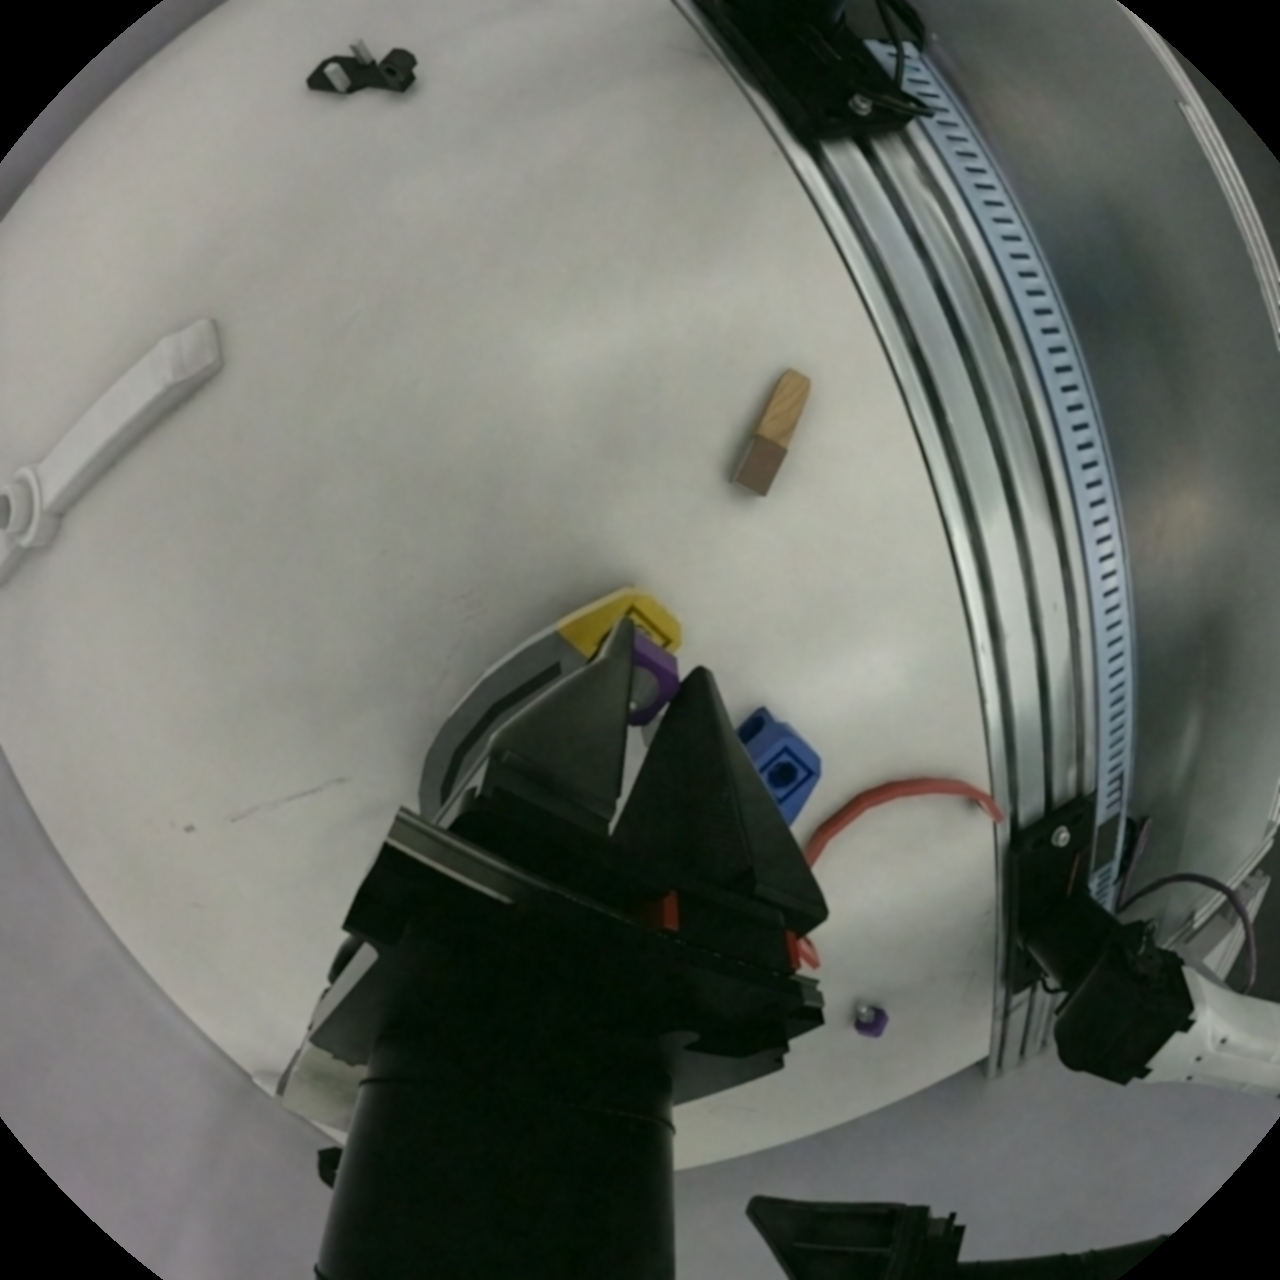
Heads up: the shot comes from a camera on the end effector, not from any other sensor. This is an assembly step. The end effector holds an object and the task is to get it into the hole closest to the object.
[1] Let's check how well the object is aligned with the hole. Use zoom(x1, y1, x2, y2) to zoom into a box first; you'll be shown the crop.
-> zoom(580, 570, 710, 700)
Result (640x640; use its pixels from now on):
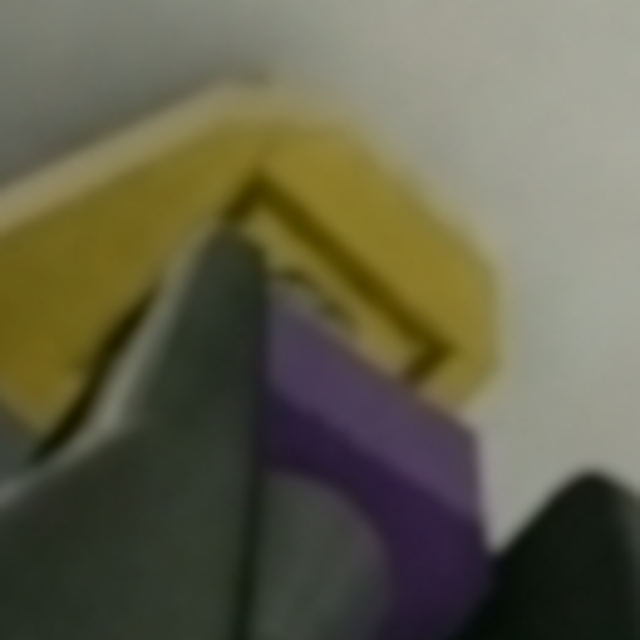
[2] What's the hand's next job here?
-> Tilt the object's back end 4° right and 12° toward the top of the picture, pivoting on its leading end. Shift the object 7 mm toward the bottom of the picture. Then push it straight in.
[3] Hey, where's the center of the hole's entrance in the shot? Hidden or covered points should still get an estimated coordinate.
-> (264, 356)
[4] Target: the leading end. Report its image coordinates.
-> (281, 315)
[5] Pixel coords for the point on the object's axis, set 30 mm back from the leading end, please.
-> (262, 547)
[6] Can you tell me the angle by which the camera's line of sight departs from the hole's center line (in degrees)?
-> 15°
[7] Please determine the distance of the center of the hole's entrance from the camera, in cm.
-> 19.5 cm
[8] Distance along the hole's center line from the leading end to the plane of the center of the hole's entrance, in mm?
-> 15 mm
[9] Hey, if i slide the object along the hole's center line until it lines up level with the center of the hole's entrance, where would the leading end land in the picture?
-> (272, 264)
